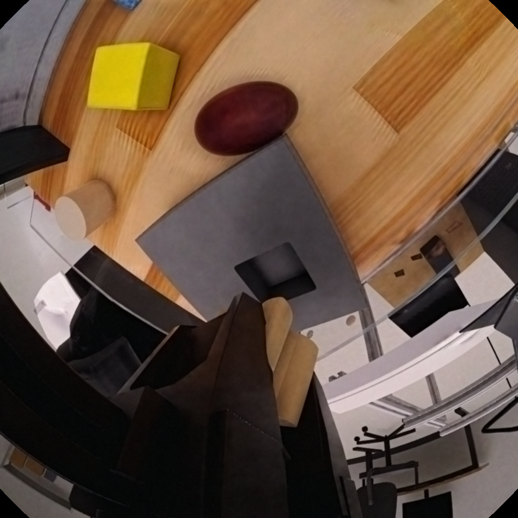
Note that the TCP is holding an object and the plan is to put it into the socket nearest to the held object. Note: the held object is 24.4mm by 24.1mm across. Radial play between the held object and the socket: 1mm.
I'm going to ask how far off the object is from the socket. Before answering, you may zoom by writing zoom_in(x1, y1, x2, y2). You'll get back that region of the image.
zoom_in(180, 170, 400, 390)
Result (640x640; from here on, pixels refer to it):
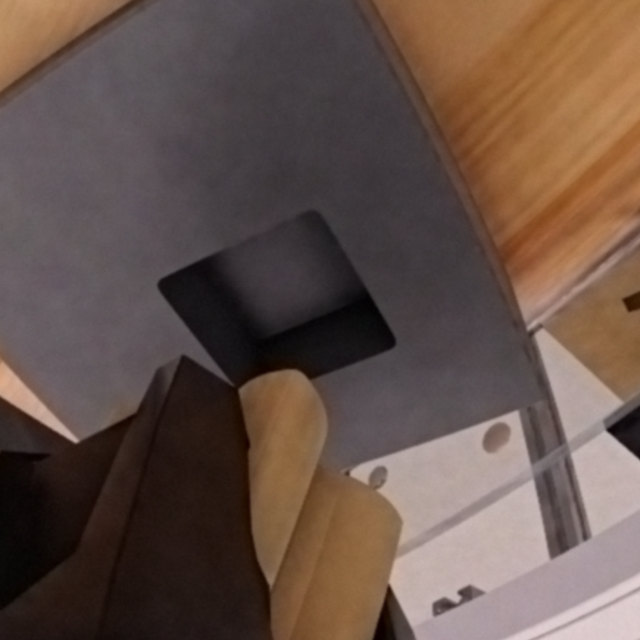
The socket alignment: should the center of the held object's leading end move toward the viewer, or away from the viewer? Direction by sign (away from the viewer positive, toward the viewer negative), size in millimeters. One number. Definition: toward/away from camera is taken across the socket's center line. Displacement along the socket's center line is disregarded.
4
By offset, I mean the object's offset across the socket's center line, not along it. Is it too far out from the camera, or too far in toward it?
Too far in toward the camera, 4 mm.
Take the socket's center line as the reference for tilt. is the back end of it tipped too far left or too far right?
left
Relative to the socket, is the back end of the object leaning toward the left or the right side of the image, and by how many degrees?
Toward the left side, 12.1 degrees
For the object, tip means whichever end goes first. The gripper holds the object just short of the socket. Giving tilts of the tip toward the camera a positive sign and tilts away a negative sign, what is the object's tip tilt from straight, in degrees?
+4.2°
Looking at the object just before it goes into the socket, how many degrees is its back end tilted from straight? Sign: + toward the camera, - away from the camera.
-4.2°
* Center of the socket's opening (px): [278, 315]
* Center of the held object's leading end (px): [257, 468]
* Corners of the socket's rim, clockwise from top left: [152, 282], [316, 205], [400, 345], [247, 402]
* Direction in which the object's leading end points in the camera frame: [0.34, -0.56, 0.75]
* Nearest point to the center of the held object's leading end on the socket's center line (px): [254, 490]
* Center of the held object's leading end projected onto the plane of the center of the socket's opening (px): [281, 292]
